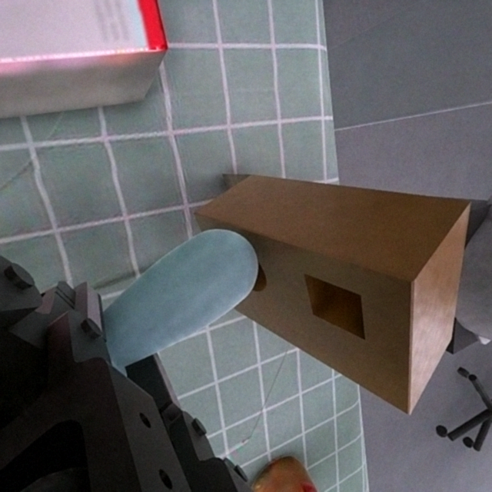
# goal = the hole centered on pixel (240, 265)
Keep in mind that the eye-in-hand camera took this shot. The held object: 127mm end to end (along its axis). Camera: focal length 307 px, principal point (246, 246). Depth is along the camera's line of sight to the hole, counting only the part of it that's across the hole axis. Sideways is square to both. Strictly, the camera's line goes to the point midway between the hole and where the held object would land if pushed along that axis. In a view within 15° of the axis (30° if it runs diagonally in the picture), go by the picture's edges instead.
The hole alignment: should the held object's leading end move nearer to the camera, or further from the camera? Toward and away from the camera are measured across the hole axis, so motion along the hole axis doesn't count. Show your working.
Leading end at (248, 246), hole at (240, 265)
Gap along the axis ≈ 1.6 mm
Pushed straight in, it lands at (251, 244)
Its miss has a component of 21.3 px nearer to the camera
Scale that way ≈ 1.02 px/mm
Offset = 21.3 / 1.02 = 20.9 mm
Final answer: Further
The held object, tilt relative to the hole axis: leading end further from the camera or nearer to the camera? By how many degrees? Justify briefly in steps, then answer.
If it were straight, the held object would be seen about 62° from end-on
It's seen about 68° from end-on
Its tail end leans 68 - 62 = 6° further from the camera, so its leading end points nearer to the camera
Final answer: Nearer, 6 degrees
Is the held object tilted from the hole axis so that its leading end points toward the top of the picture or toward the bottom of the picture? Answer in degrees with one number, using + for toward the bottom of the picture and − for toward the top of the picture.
4
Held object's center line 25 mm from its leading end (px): (198, 281)
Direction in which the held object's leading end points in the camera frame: [0.76, -0.53, 0.37]
